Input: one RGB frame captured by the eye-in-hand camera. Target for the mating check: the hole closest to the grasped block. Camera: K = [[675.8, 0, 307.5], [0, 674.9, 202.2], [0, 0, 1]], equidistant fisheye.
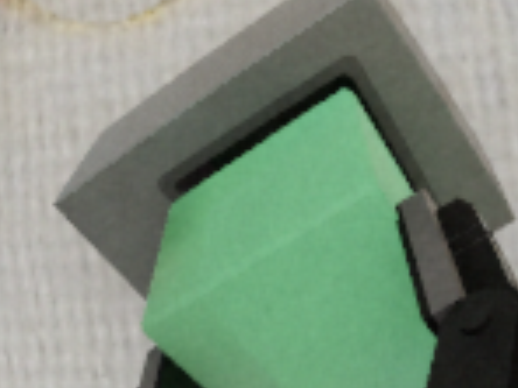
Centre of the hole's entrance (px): (312, 203)
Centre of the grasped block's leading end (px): (312, 219)
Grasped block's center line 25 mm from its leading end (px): (316, 274)
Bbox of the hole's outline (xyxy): [171, 71, 449, 311]
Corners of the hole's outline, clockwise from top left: (171, 184), (345, 71), (449, 221), (284, 311)
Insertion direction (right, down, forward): [0.02, -0.50, 0.86]
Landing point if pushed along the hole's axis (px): (313, 202)
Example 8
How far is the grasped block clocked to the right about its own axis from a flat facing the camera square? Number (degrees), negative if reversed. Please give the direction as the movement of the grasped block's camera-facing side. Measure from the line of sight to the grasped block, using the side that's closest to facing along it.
-32
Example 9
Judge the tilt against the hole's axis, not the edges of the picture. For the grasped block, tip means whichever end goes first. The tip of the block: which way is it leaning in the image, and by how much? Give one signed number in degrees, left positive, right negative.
3°
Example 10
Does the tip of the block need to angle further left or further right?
Further right
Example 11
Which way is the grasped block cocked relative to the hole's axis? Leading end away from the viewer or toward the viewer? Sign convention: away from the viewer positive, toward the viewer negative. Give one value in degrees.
0
